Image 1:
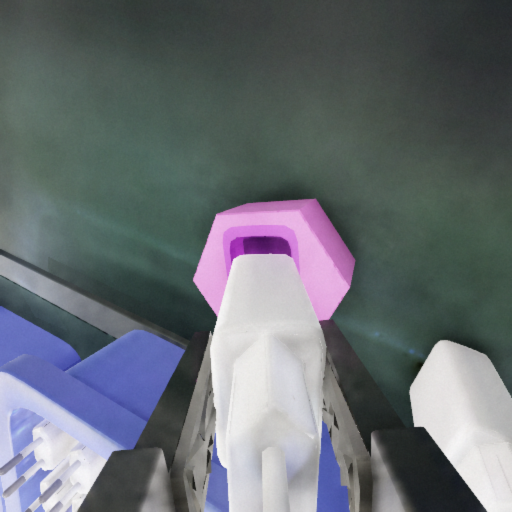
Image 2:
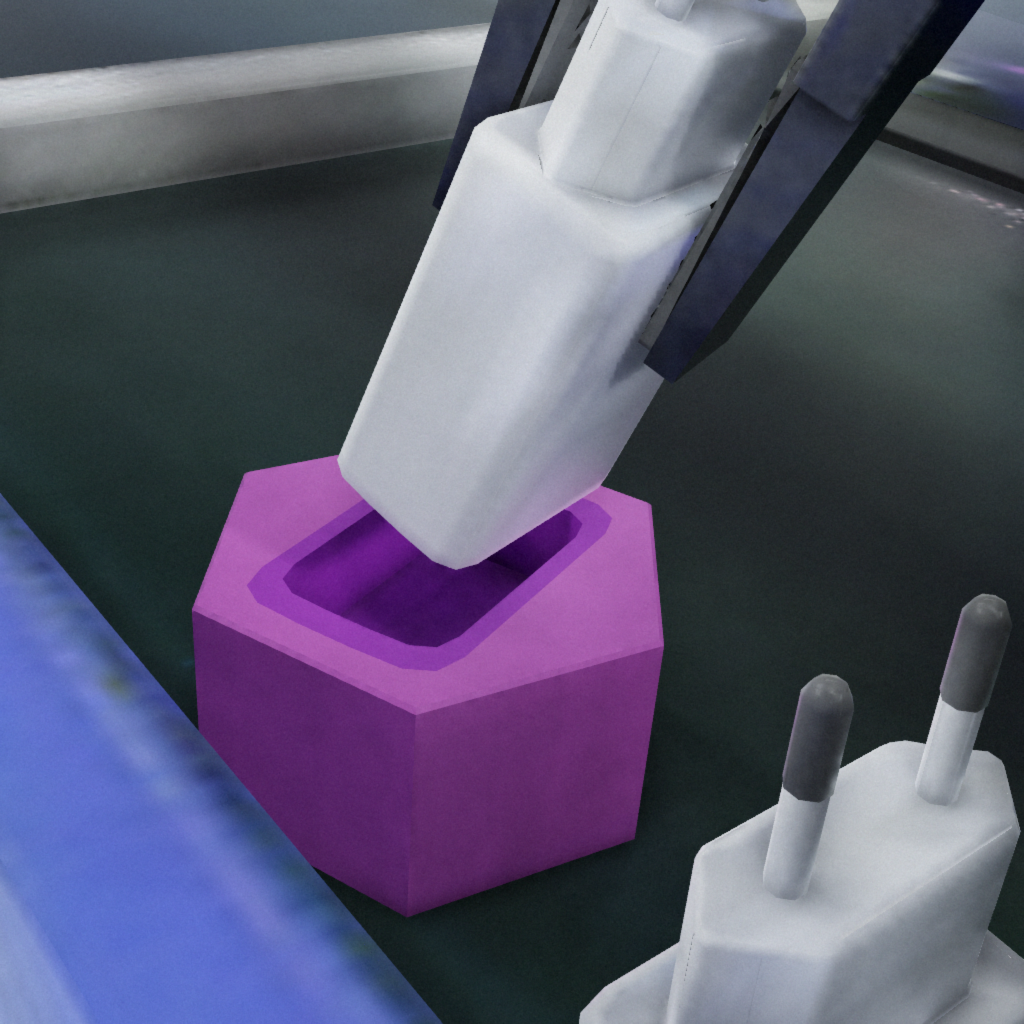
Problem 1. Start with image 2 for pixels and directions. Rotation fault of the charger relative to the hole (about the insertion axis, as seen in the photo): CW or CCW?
CW

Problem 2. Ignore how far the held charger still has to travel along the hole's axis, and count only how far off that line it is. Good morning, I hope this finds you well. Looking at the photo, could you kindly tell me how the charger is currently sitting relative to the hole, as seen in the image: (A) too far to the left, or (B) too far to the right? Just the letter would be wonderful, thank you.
B

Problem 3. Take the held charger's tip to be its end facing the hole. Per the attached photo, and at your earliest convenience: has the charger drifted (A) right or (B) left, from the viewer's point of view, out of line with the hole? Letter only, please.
A

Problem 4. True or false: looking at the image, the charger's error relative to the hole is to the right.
True

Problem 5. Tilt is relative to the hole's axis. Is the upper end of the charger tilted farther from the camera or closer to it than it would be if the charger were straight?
closer

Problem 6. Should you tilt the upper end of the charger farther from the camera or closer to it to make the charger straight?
farther

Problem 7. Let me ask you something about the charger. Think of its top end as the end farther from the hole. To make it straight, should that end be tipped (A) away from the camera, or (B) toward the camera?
A

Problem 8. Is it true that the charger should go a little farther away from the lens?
Yes

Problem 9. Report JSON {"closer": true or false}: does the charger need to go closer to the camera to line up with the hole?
{"closer": false}

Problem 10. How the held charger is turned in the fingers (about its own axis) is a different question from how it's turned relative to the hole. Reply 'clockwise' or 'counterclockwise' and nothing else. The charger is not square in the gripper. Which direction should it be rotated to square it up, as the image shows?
counterclockwise

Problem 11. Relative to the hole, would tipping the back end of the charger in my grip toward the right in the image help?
No
